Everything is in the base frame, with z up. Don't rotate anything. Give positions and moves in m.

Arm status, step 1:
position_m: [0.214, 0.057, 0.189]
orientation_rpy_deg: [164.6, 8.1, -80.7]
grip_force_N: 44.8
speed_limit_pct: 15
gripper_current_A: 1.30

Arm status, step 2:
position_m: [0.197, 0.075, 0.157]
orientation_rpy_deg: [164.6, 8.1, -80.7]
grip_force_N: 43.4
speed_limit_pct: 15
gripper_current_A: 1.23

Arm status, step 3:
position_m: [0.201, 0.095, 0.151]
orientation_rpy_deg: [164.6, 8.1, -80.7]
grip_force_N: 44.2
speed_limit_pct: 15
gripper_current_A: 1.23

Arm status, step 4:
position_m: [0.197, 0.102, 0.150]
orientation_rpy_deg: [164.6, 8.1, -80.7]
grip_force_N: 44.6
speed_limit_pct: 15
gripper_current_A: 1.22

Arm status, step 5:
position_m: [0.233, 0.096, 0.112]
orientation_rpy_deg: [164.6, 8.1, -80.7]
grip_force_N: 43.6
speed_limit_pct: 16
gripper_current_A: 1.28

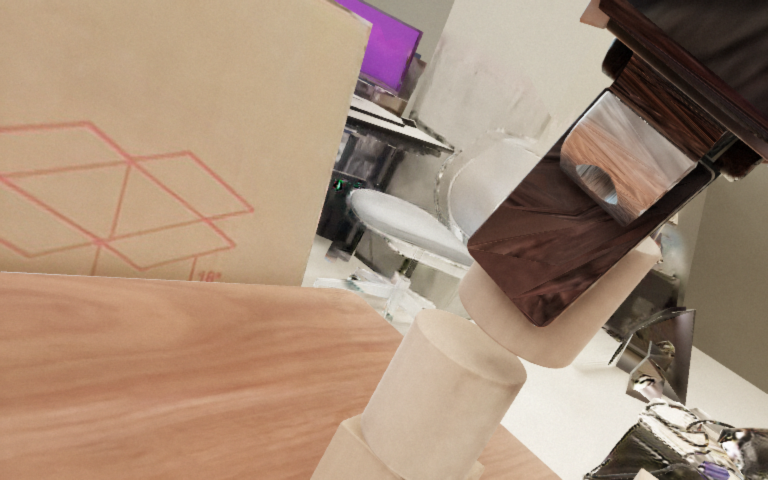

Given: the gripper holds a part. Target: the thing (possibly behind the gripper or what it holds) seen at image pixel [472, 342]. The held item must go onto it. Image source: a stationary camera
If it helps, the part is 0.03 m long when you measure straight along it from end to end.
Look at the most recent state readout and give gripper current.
1.28 A
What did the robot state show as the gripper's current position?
[0.233, 0.096, 0.112]
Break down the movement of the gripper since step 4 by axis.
[0.036, -0.006, -0.038]
